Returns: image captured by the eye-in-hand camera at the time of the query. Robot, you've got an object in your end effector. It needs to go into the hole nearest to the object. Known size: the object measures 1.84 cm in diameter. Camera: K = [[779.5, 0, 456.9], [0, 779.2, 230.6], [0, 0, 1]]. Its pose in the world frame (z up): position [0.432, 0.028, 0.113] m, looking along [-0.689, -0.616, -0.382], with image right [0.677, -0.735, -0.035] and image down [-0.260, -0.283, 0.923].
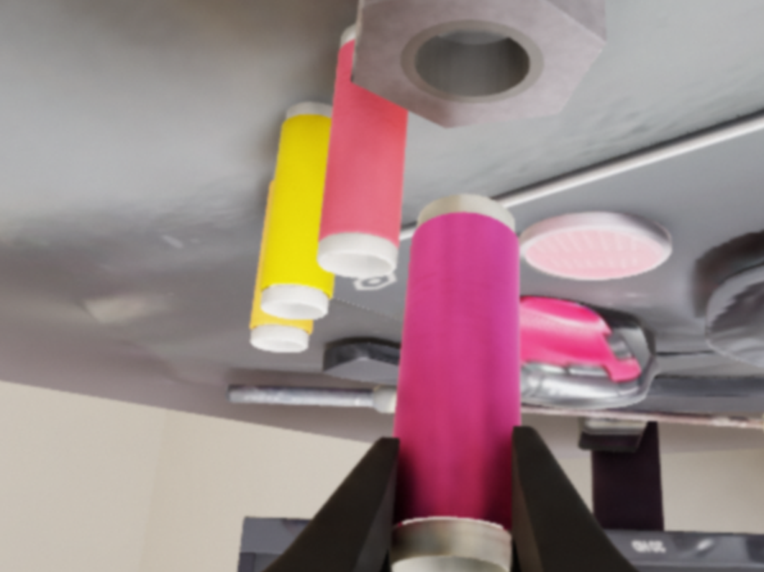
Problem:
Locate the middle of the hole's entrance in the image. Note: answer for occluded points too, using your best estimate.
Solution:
(472, 65)
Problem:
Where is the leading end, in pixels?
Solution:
(466, 223)
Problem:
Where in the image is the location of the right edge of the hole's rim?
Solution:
(530, 66)
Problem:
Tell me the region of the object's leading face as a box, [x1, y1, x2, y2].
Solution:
[417, 192, 514, 251]
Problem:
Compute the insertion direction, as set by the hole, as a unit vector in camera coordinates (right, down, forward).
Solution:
[0.04, -0.92, 0.38]
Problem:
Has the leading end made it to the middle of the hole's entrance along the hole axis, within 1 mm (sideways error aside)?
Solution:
no
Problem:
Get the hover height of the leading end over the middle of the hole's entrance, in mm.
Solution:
29.7
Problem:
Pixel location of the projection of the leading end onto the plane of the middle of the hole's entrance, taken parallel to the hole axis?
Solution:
(470, 78)
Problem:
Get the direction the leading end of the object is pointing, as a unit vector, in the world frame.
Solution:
[-0.18, -0.17, -0.97]
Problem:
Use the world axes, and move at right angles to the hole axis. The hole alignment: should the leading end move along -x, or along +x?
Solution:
+x
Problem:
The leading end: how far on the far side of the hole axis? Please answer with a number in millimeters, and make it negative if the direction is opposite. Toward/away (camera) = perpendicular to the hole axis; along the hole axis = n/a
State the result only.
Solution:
+4.4
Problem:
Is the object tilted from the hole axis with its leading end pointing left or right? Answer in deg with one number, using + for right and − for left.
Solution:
0
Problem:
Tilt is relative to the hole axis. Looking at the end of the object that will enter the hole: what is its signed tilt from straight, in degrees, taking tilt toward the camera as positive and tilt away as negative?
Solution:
-14°
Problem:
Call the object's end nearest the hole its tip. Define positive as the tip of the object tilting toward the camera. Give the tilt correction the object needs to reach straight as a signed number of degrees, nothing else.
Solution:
14
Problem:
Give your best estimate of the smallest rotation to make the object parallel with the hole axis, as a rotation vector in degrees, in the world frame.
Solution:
[10, -10, 0]
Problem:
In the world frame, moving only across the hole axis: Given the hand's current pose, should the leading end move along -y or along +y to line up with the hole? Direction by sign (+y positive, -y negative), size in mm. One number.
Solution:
+2.9
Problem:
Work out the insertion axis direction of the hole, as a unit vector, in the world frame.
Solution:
[0.00, 0.00, -1.00]
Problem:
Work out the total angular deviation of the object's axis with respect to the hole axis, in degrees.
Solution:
14
